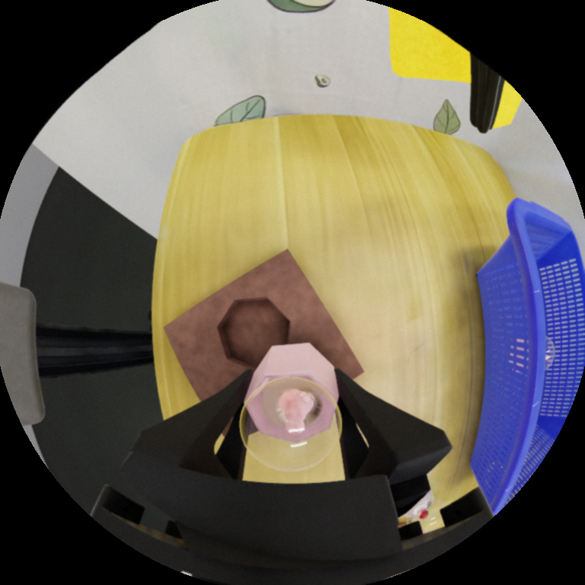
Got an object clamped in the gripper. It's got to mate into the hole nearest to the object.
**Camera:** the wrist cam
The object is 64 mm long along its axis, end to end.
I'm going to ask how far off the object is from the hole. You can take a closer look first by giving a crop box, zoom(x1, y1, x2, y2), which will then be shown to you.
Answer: zoom(200, 210, 460, 470)
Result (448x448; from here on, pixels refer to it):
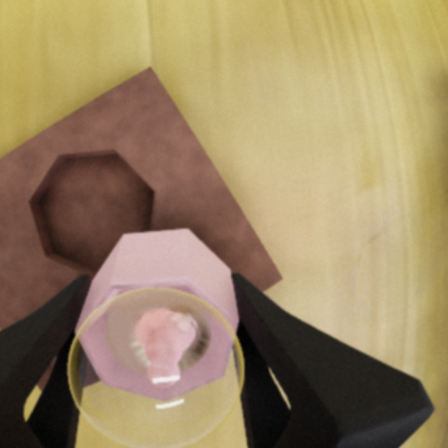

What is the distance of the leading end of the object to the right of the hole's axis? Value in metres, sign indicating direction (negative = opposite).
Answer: 0.0290

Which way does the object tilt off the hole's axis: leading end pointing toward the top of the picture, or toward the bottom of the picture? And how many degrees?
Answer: up, 14°

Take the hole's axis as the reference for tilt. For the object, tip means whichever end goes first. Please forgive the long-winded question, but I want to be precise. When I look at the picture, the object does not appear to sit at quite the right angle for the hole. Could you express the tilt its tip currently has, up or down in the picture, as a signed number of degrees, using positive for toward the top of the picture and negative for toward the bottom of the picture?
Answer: +14°

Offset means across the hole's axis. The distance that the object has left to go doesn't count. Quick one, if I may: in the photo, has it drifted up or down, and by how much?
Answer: Down, 26.9 mm

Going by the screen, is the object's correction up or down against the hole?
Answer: The correction is up on the screen.

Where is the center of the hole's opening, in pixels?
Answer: [90, 212]

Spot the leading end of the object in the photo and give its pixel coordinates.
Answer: [162, 289]

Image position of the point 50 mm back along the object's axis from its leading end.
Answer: [158, 384]

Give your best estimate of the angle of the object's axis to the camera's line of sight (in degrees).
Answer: 27°

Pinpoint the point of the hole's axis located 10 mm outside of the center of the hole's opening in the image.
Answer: [84, 212]

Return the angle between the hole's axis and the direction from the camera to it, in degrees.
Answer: 13°

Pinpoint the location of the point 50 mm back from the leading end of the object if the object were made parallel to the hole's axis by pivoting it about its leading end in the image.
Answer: [157, 341]

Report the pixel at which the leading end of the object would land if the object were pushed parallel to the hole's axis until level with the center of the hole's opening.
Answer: [163, 280]

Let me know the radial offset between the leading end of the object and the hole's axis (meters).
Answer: 0.0395 m
